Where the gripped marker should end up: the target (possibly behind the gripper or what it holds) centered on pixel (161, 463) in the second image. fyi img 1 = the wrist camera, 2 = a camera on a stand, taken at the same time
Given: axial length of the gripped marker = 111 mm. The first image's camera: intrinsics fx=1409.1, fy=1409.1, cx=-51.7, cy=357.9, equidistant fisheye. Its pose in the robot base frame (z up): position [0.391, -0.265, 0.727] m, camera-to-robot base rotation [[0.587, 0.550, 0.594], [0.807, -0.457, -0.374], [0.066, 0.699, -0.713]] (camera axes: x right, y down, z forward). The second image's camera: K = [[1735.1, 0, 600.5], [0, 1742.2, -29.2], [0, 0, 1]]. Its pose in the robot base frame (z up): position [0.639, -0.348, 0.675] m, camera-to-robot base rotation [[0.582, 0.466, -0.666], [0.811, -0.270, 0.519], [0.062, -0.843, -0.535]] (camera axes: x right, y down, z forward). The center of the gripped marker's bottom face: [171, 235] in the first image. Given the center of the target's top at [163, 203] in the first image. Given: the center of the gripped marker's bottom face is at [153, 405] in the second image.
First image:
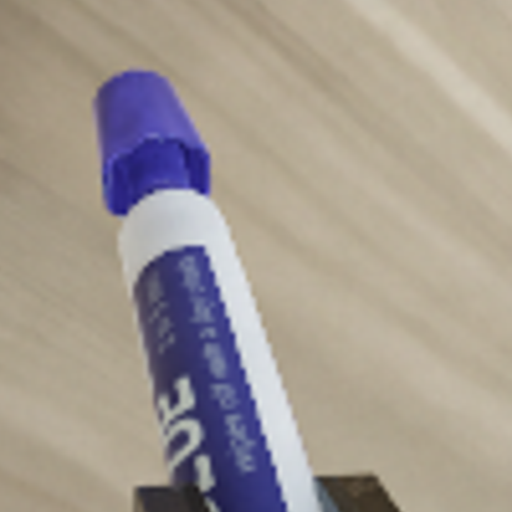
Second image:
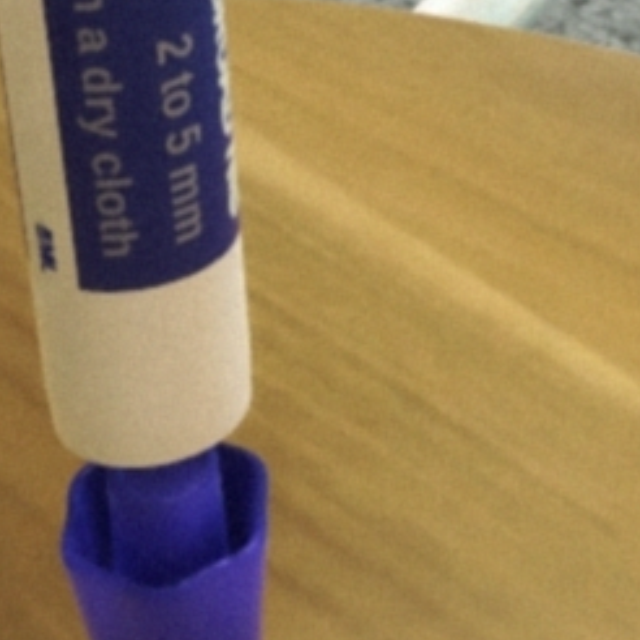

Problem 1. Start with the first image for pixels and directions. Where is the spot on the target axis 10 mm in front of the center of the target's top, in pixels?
[175, 242]
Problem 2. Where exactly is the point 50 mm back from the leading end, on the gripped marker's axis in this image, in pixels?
[227, 431]
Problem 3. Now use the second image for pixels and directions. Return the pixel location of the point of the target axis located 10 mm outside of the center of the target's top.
[153, 384]
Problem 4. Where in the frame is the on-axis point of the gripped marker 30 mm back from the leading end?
[120, 101]
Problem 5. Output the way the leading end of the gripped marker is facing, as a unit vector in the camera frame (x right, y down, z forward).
[-0.01, 0.92, 0.40]
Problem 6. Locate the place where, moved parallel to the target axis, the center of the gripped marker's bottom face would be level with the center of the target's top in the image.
[160, 466]
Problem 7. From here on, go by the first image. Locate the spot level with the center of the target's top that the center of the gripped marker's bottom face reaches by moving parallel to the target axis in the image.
[163, 205]
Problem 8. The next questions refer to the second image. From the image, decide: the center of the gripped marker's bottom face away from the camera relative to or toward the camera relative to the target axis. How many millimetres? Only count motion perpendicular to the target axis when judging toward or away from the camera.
Toward, 0.3 mm
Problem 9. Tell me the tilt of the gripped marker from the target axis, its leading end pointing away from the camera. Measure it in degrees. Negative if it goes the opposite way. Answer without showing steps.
-9
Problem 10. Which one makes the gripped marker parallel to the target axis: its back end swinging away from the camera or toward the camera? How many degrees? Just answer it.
Toward, 9°
